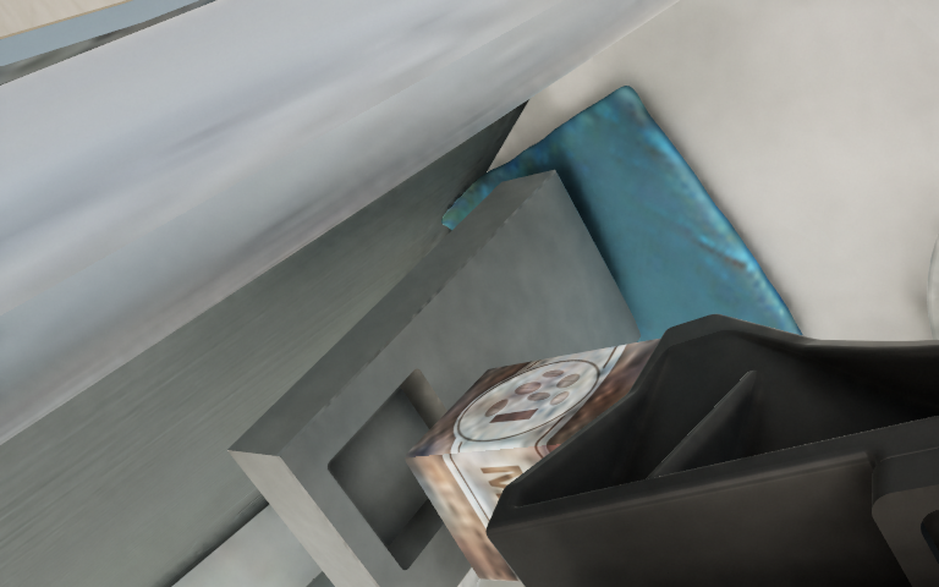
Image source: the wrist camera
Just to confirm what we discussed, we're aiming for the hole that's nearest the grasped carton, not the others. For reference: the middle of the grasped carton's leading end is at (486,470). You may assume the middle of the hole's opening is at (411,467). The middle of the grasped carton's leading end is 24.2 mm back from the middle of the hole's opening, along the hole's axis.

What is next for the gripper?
Swing the grasped carton's back end 7° toward the bottom of the picture, pivoting on its leading end. Roll it 6° anticlockwise, as seen from its back end. Shift the grasped carton 1.4 mm toward the bottom of the picture and 4.6 mm nearer to the camera. Then guide it straight in.

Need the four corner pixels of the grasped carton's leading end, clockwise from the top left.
(490,366), (558,482), (481,582), (402,457)

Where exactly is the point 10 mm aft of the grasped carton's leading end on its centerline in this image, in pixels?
(514,468)

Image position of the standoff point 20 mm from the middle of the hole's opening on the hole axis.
(461,473)

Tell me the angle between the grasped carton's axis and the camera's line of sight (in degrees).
44°

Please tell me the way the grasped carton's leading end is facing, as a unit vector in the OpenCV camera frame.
[-0.67, 0.18, 0.71]

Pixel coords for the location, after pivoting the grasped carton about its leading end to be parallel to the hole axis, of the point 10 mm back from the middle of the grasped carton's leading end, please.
(514,473)

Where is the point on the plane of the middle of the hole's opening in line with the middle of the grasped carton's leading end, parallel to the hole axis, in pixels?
(425,464)

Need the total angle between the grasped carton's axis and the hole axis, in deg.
7°
